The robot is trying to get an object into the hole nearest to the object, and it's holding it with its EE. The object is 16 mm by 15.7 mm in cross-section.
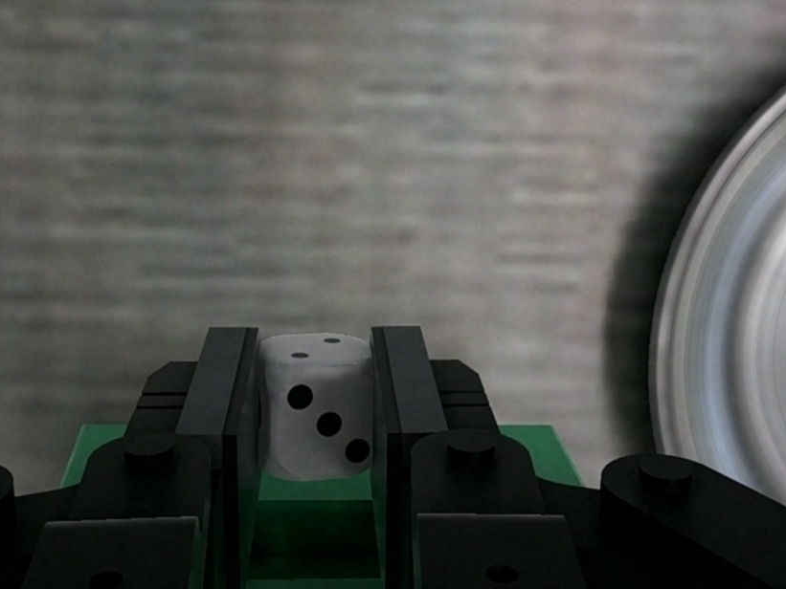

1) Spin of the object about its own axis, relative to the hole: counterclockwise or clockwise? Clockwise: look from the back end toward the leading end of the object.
Counterclockwise
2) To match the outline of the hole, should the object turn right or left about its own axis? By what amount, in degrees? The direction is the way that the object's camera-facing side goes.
11.8° left
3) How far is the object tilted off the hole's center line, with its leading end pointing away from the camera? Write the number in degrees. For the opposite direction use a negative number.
-4.5
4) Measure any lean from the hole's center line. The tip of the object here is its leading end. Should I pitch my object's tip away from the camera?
Yes.
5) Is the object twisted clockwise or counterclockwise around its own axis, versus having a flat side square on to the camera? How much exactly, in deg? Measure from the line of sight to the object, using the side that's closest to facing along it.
14.3° counterclockwise
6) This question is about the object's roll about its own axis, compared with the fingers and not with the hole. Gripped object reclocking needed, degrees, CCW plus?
-14.3°
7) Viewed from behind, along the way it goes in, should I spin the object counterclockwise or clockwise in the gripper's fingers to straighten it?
clockwise
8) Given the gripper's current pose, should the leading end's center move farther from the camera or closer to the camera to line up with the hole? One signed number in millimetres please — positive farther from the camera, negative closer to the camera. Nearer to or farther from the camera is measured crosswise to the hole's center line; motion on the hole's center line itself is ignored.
0.6
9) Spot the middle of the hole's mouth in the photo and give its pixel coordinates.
(313, 536)
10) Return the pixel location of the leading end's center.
(313, 459)
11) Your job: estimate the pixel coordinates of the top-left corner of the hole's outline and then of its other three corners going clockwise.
(239, 500), (383, 499), (397, 577), (234, 579)
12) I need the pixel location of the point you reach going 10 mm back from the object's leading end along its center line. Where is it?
(315, 390)
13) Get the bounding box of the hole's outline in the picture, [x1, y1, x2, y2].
[234, 499, 397, 579]
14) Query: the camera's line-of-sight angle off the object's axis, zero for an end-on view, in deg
67.9
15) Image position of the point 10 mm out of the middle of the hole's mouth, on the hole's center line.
(315, 472)
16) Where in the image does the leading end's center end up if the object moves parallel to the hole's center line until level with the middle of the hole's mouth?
(311, 538)
